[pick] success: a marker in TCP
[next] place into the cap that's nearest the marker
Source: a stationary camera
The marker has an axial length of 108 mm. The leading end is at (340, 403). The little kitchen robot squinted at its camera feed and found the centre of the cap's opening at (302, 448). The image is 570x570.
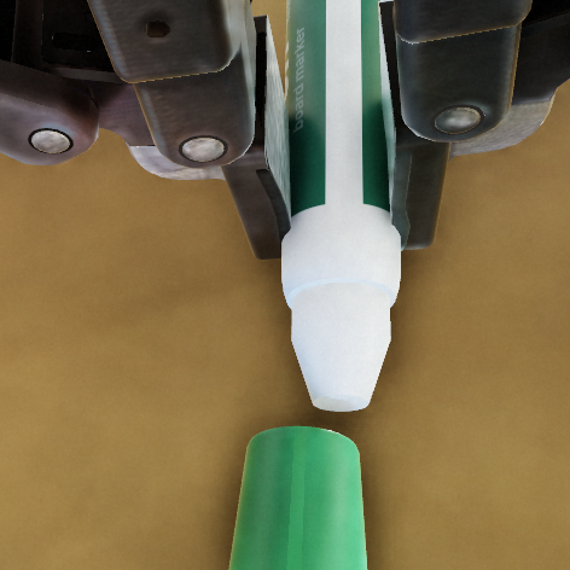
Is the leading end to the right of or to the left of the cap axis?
Right
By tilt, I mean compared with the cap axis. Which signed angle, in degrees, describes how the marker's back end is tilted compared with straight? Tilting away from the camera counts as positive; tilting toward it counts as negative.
-9°
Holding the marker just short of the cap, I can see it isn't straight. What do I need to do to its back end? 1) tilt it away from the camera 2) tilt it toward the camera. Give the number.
1
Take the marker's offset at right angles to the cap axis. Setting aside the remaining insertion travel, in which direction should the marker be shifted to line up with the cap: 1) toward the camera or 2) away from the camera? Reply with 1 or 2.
2
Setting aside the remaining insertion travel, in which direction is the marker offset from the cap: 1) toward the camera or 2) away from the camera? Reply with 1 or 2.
1
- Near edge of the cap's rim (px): (302, 427)
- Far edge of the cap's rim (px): (302, 468)
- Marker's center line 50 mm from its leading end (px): (340, 113)
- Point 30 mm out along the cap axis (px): (309, 280)
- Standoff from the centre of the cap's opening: 6.3 mm
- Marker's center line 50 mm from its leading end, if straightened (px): (346, 143)
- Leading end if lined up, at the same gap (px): (304, 411)
